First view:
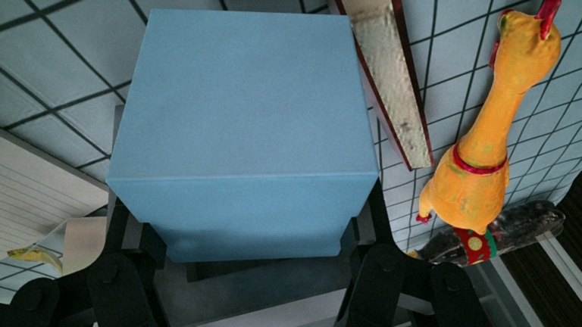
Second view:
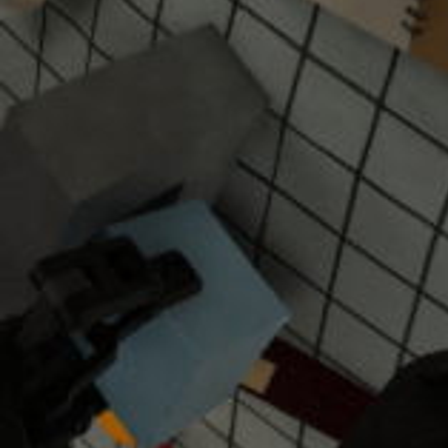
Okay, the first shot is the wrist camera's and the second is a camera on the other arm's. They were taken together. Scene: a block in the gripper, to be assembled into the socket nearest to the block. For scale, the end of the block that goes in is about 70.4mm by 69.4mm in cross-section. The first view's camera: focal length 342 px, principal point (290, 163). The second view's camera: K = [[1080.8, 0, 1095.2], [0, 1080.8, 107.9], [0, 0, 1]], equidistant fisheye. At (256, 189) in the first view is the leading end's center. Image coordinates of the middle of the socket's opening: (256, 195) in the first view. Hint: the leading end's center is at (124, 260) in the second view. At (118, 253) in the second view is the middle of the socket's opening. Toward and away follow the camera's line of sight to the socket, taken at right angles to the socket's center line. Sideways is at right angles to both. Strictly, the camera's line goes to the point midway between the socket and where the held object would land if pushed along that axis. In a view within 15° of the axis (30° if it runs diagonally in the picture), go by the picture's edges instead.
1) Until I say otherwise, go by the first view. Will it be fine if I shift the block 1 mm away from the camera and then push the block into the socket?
Not yet. That move goes the wrong way. Swing the block's back end 4 degrees away from the camera, pivoting on its leading end. Turn it 11 degrees counterclockwise, as seen from its back end. Shift the block 1 mm towards the camera. Then guide it straight in.
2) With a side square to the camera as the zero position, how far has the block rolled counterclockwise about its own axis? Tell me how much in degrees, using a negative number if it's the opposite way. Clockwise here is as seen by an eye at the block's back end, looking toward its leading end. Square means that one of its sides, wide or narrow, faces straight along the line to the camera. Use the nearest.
-4
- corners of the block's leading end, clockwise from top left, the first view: (190, 132), (322, 131), (337, 258), (172, 263)
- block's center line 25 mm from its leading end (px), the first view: (254, 160)
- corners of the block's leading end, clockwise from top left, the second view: (104, 226), (200, 194), (142, 288), (50, 328)
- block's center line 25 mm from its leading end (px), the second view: (155, 303)
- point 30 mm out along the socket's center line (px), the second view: (158, 303)
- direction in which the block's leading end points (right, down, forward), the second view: [-0.67, -0.73, -0.16]
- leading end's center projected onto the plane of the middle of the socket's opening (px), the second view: (119, 253)
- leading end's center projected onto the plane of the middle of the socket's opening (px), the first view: (257, 193)
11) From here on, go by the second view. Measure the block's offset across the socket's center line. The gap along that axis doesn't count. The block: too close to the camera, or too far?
Too far
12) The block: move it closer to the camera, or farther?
Closer
